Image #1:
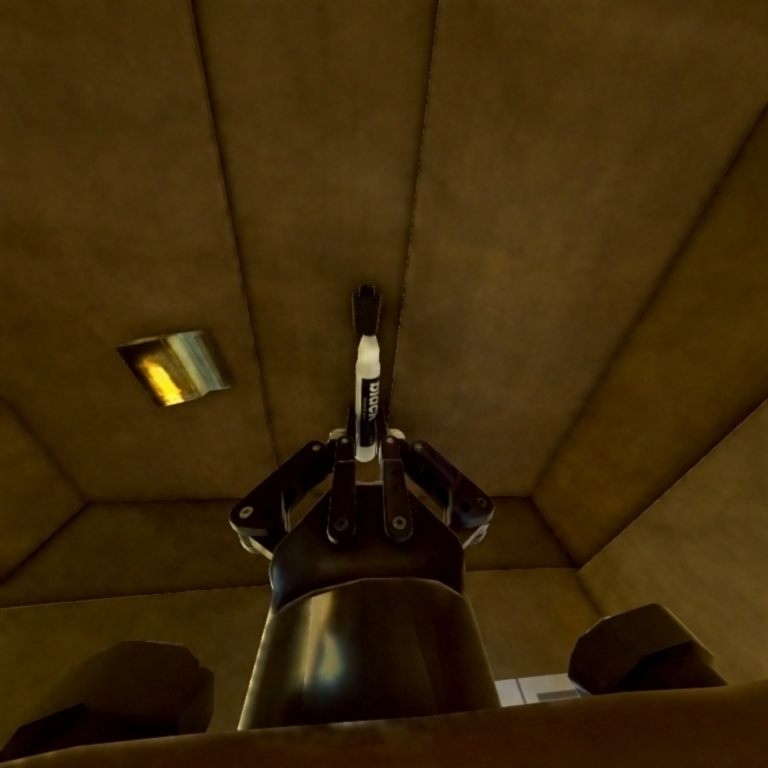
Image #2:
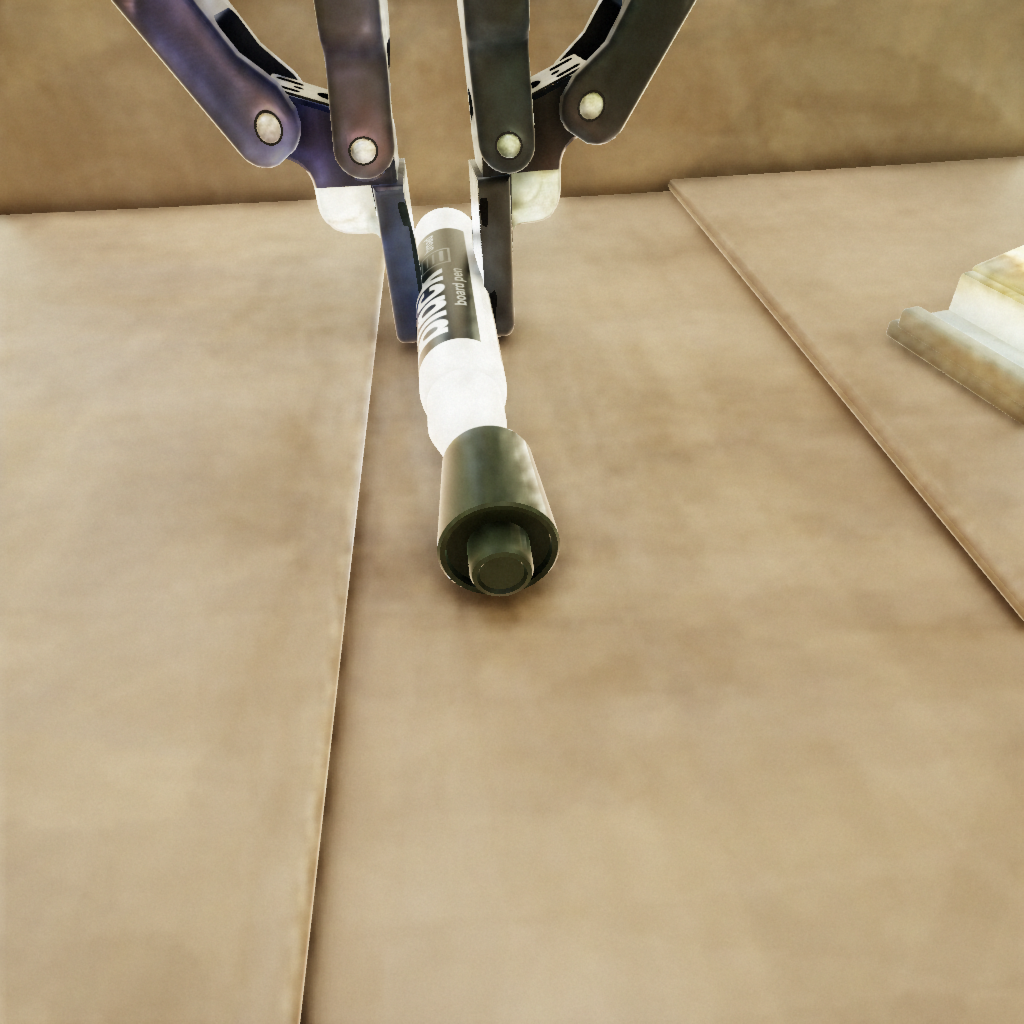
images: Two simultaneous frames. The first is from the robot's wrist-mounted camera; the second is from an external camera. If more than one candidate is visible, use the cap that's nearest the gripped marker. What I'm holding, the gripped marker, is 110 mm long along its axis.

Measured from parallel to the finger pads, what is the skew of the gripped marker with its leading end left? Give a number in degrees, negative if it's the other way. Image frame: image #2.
0
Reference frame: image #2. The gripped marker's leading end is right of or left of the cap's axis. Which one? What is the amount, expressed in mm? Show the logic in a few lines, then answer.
Leading end at (471, 457), cap at (487, 462)
Gap along the axis ≈ 2.4 mm
Pushed straight in, it lands at (471, 465)
Its miss has a component of 15.7 px left
Scale that way ≈ 5.89 px/mm
Offset = 15.7 / 5.89 = 2.7 mm
Final answer: Left, 2.7 mm
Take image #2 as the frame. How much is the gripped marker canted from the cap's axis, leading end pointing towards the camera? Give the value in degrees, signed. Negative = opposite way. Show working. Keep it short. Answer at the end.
Leading end at (471, 457)
50 mm back along its center line: (456, 331)
If it were straight, that would be at (457, 329)
The difference has a component of 1.6 px away from the camera
At about 4.16 px/mm, that's 1.6 / 4.16 = 0.4 mm
Its back end leans asin(0.4 / 50) = 0° that way
Final answer: 0
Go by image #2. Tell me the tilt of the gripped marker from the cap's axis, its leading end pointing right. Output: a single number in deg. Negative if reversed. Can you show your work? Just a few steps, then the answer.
Leading end at (471, 457)
50 mm back along its center line: (456, 331)
If it were straight, that would be at (457, 329)
The difference has a component of 1.3 px left
At about 4.49 px/mm, that's 1.3 / 4.49 = 0.3 mm
Its back end leans asin(0.3 / 50) = 0° that way
Final answer: 0
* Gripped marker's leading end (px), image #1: (369, 334)
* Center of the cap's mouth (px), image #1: (365, 331)
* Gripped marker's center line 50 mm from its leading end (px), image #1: (366, 398)
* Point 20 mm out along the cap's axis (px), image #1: (364, 359)
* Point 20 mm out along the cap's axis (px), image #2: (479, 402)
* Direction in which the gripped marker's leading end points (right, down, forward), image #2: [0.11, 0.62, -0.78]
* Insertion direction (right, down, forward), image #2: [0.10, 0.62, -0.77]
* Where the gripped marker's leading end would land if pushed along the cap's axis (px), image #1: (369, 331)
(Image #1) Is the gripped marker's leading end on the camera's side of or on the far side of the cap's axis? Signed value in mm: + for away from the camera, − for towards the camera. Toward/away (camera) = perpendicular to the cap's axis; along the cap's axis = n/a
+0.3
